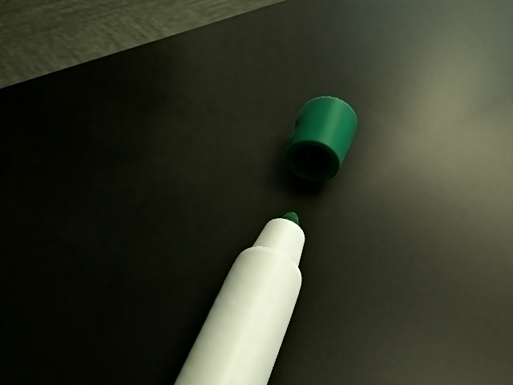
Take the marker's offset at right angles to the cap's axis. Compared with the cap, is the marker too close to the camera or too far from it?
Too far
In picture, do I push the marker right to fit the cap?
No
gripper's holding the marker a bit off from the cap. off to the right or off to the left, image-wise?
to the right
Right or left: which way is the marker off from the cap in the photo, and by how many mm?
Right, 0.7 mm
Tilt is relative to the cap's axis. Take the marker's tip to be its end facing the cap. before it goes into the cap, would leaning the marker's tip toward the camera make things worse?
no
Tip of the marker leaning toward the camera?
No
